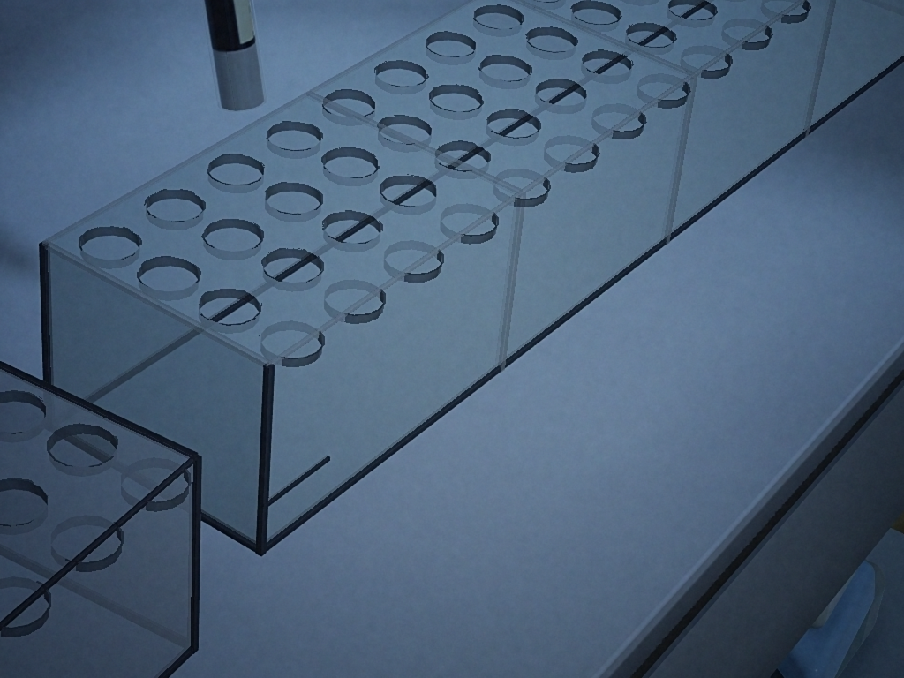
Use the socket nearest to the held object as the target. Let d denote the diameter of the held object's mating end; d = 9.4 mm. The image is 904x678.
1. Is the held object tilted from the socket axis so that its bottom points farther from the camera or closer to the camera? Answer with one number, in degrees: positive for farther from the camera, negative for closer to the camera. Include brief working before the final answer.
Bottom at (242, 102)
10 mm back along its center line: (235, 52)
If it were straight, that would be at (243, 55)
The difference has a component of 4.1 px farther from the camera
At about 2.71 px/mm, that's 4.1 / 2.71 = 1.5 mm
Its top leans asin(1.5 / 10) = 9° that way, so its bottom points closer to the camera
Answer: -9

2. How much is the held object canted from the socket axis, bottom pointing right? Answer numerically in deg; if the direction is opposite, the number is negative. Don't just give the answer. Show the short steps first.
Bottom at (242, 102)
10 mm back along its center line: (235, 52)
If it were straight, that would be at (243, 55)
The difference has a component of 8.8 px left
At about 5.39 px/mm, that's 8.8 / 5.39 = 1.6 mm
Its top leans asin(1.6 / 10) = 9° that way, so its bottom points right
Answer: 9

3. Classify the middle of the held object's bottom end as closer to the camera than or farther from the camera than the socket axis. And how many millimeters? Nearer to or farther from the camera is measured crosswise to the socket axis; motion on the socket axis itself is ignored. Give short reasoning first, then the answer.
Bottom at (242, 102), socket at (232, 235)
Gap along the axis ≈ 33.6 mm
Pushed straight in, it lands at (239, 248)
Its miss has a component of 12.6 px closer to the camera
Scale that way ≈ 2.88 px/mm
Offset = 12.6 / 2.88 = 4.4 mm
Answer: 4.4 mm closer
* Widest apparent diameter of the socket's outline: 58 px
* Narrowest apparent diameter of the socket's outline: 33 px
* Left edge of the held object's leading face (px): (217, 105)
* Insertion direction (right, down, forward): [-0.07, 0.80, 0.60]
